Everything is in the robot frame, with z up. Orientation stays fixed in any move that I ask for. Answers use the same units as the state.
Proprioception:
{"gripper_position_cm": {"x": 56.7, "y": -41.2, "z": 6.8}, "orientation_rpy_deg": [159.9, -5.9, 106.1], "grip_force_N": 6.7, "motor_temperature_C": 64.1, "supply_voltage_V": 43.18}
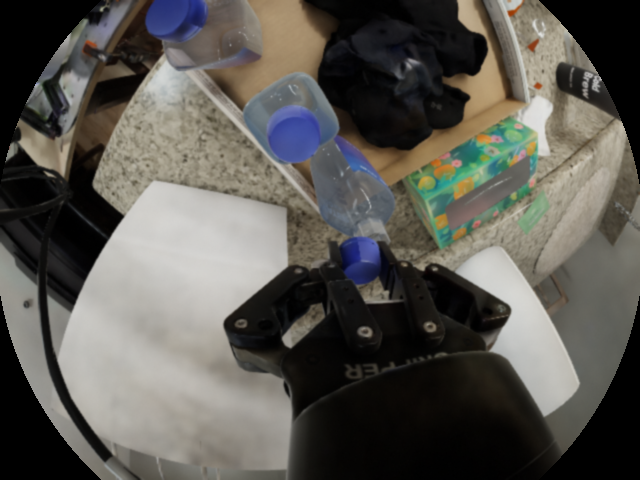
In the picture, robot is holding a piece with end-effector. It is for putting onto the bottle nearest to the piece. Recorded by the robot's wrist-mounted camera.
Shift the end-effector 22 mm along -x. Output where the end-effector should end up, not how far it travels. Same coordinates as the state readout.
{"x": 54.5, "y": -41.2, "z": 6.8}
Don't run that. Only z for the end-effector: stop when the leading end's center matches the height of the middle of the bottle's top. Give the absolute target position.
{"x": 56.7, "y": -41.2, "z": 6.4}
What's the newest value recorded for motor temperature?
64.1 C
